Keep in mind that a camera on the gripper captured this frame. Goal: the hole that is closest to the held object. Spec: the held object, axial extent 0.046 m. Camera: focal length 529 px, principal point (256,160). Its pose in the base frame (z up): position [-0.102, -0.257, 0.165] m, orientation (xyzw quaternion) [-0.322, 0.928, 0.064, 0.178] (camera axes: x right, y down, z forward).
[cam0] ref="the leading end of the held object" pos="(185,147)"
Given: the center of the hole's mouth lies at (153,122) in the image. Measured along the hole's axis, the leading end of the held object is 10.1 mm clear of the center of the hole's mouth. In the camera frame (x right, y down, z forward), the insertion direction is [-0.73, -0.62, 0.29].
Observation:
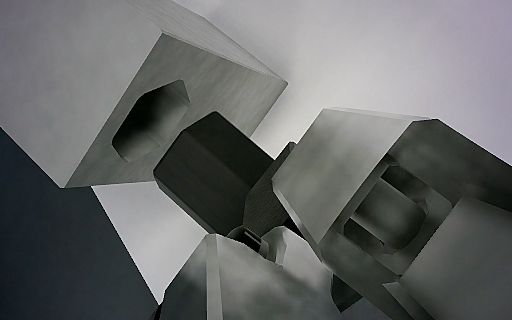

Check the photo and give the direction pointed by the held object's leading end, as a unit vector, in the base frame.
[0.99, -0.03, 0.12]
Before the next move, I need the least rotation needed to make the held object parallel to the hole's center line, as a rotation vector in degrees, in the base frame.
[0, 7, 2]
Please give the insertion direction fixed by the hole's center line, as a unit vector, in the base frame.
[1.00, 0.00, 0.00]
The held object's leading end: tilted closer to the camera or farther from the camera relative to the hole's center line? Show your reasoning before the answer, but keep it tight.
If it were straight, the held object would be seen about 67° from end-on
It's seen about 74° from end-on
Its tail end leans 74 - 67 = 7° farther from the camera, so its leading end points closer to the camera
Answer: closer
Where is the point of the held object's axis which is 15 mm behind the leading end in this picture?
(234,191)
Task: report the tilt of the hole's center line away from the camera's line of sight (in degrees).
62°
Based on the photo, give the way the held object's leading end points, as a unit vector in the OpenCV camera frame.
[-0.75, -0.64, 0.17]
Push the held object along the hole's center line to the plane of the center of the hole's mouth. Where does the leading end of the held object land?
(154,120)
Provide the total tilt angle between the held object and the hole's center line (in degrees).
7°
